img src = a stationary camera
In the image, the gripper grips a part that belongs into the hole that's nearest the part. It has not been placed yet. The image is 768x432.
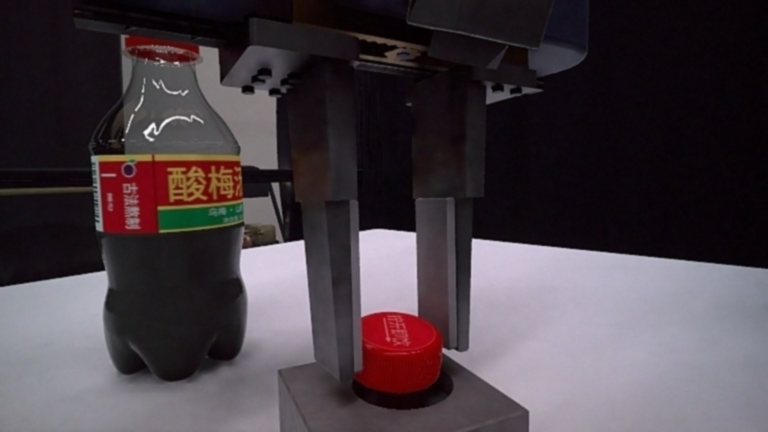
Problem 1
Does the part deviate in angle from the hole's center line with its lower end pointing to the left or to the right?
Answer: left
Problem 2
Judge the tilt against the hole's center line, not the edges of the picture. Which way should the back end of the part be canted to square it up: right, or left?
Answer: It should be canted left.
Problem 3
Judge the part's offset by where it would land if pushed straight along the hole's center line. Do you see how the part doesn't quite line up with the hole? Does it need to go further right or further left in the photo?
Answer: It needs to go further right.
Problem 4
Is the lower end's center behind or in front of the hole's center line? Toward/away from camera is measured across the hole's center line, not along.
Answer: behind
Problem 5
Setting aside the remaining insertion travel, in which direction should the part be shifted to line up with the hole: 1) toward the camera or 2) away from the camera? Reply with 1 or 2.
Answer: 1
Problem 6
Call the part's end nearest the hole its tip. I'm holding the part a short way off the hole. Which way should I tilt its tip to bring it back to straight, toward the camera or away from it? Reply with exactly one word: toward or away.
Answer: toward
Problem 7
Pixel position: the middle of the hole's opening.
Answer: (402, 382)
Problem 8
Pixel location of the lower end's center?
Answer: (393, 365)
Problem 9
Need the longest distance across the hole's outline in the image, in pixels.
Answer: 101 px
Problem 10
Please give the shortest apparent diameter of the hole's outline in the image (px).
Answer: 49 px
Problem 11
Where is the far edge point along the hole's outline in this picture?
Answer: (401, 360)
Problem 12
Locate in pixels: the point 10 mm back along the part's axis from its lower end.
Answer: (395, 337)
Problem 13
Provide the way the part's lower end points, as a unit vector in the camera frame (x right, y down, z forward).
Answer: [-0.07, 0.97, 0.22]
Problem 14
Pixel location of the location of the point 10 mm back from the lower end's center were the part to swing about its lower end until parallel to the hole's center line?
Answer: (392, 335)
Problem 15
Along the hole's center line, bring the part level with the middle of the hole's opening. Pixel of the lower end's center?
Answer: (393, 377)
